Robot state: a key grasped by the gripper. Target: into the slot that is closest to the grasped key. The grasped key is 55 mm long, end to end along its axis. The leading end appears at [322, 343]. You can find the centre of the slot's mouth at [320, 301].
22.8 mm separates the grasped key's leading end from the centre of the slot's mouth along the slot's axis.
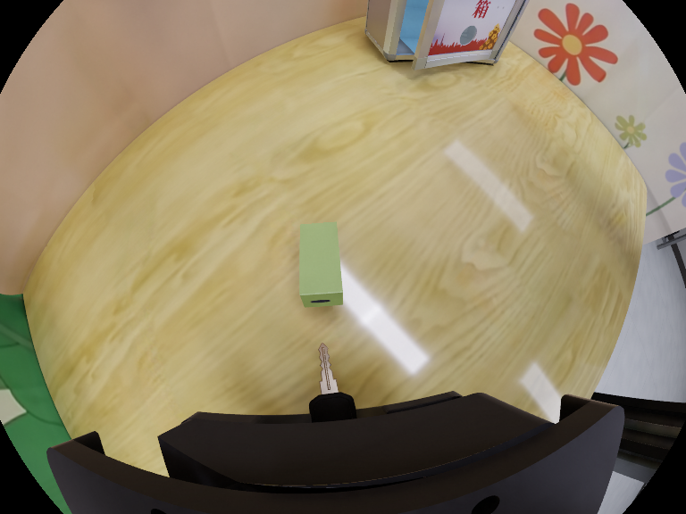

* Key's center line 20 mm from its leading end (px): [328, 384]
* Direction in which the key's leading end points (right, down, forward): [-0.16, -0.85, 0.50]
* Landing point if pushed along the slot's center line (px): [320, 299]
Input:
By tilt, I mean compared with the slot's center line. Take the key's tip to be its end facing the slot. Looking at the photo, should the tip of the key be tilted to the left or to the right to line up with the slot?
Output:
To the right.
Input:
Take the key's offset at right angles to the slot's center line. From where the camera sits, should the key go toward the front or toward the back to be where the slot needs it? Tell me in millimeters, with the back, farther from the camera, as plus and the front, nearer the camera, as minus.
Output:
+2.1 mm
